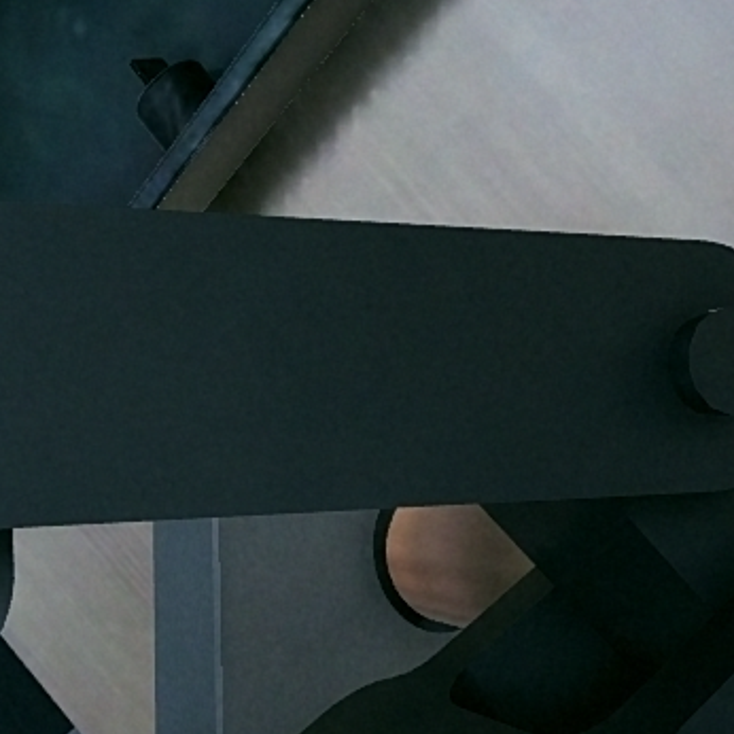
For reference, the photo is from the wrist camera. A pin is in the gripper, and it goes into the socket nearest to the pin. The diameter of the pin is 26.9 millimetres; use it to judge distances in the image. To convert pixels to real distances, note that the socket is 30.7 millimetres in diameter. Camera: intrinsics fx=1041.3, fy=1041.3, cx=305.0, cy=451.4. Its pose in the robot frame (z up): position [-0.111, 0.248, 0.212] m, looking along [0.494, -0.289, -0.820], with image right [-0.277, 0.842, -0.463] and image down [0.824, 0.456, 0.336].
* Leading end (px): [449, 547]
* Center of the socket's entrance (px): [440, 550]
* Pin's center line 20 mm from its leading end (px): [505, 554]
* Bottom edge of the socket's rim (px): [449, 632]
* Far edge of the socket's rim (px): [501, 544]
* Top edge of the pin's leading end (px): [444, 476]
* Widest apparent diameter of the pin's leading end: 143 px
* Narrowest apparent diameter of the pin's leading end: 127 px
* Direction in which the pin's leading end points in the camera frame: [-0.33, 0.03, 0.94]
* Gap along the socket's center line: 5 mm
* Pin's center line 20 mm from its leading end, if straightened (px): [524, 540]
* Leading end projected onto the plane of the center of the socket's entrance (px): [433, 549]
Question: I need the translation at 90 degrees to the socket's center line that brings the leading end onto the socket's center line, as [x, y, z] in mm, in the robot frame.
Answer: [0.2, 1.1, -1.2]
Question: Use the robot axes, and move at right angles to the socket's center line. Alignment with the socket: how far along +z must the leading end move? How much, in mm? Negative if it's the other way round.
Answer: -1
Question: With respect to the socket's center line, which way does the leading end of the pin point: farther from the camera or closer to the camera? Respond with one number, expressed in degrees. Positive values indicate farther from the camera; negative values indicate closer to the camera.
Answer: 12
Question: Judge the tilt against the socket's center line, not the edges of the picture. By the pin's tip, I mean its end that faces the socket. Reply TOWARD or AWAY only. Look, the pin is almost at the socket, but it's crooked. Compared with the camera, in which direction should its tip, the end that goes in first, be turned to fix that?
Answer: TOWARD
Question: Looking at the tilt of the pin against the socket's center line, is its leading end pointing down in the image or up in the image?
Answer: Up
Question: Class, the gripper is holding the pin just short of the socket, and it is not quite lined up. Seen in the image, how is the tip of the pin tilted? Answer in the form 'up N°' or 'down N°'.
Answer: up 6°
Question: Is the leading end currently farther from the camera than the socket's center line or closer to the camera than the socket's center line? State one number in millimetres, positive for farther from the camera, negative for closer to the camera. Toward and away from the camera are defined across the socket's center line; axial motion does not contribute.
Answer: -2
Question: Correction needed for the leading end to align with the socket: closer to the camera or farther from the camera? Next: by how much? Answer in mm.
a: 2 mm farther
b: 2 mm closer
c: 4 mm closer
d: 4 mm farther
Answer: a
